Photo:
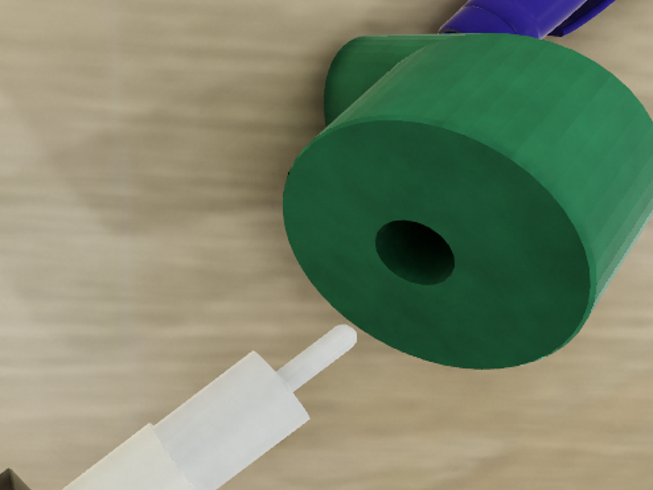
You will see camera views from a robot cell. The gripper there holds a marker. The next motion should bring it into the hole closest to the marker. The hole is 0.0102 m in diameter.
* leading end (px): (353, 329)
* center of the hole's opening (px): (413, 253)
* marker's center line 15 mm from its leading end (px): (248, 409)
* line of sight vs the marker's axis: 77 degrees
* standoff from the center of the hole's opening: 18.9 mm
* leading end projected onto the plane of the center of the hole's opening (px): (432, 237)
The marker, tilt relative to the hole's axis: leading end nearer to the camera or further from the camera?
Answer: nearer
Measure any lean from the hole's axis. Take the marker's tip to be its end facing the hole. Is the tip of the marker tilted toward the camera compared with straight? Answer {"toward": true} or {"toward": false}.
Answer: {"toward": true}
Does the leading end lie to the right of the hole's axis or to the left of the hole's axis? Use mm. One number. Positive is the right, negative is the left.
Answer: 0.5
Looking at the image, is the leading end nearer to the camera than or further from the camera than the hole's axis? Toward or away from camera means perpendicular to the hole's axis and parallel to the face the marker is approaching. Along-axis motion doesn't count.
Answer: nearer
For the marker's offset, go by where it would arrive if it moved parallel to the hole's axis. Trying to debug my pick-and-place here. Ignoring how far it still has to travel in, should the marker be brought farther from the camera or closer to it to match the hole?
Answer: Farther
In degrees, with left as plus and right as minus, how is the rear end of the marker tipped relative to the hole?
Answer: +11°
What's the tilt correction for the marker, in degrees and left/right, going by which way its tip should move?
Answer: 11° left
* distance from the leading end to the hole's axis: 4.1 mm
